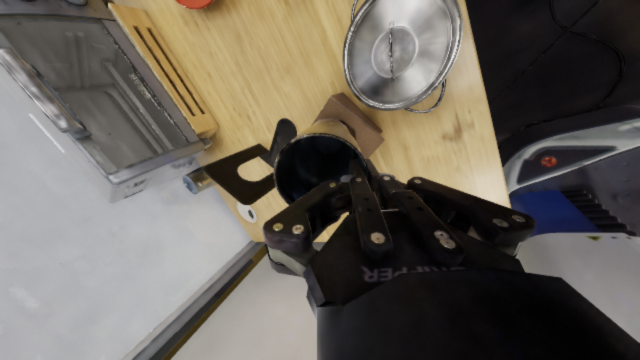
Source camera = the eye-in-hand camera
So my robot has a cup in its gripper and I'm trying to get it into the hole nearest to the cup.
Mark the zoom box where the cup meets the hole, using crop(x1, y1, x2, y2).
crop(270, 60, 390, 180)
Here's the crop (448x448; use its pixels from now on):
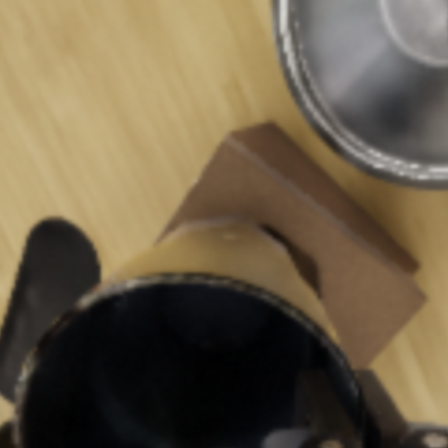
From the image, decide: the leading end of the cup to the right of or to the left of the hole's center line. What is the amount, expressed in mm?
Left, 10 mm
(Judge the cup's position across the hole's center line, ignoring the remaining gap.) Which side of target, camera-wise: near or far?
Near.
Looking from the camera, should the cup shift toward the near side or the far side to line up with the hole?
Far side
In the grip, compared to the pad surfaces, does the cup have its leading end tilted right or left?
Right
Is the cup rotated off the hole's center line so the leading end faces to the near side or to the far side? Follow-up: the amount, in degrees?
0°
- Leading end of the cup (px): (222, 286)
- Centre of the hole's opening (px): (246, 304)
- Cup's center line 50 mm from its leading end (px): (213, 329)
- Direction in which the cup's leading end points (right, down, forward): [0.10, -0.48, 0.87]
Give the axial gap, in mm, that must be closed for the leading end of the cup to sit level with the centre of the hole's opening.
Can't tell exactly from this far: probably 0 to 25 mm. A closer look would help.
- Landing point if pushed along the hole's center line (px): (222, 283)
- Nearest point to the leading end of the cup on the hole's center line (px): (246, 307)
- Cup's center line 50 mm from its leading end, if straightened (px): (214, 329)
